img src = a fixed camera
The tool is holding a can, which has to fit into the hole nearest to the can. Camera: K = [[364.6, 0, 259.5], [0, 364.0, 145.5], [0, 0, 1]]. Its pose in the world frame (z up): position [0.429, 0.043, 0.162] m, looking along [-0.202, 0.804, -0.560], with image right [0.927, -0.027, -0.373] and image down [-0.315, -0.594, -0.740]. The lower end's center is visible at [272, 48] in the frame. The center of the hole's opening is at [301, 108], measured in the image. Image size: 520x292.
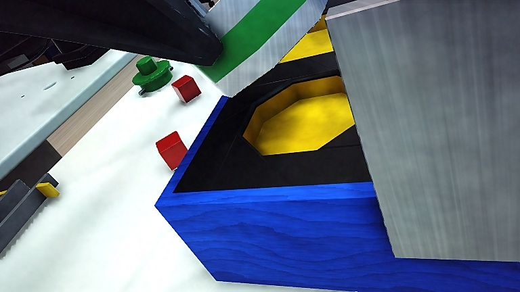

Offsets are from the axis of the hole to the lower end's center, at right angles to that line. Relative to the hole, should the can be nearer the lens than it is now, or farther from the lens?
Farther
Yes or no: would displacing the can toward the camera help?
No
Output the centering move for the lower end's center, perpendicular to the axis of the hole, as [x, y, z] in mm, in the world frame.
[1.8, 1.5, 0.0]
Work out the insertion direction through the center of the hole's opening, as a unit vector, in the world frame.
[0.00, 0.00, -1.00]
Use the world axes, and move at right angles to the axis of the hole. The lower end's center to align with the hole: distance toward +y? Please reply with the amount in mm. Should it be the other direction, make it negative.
1.5
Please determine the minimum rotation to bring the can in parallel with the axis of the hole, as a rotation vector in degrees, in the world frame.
[9, 20, 0]
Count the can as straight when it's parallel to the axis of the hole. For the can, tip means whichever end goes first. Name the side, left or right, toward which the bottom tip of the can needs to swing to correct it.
left
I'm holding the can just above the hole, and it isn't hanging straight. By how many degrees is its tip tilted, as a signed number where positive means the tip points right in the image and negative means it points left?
19.3°
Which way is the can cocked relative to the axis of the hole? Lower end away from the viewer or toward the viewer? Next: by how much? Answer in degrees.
Toward, 10.5 degrees
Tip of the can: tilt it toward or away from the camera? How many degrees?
Away, 10.5°
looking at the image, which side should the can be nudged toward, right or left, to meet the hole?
right
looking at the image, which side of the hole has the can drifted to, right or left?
left
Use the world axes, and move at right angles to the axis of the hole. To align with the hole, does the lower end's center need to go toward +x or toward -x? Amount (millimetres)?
+x, 1.8 mm
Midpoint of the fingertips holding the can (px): [240, 22]
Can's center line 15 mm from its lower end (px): [238, 10]
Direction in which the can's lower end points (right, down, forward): [0.67, 0.66, 0.33]
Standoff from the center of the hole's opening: 24.8 mm
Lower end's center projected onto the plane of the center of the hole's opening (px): [297, 112]
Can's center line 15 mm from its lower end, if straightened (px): [253, 1]
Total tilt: 21.9 degrees
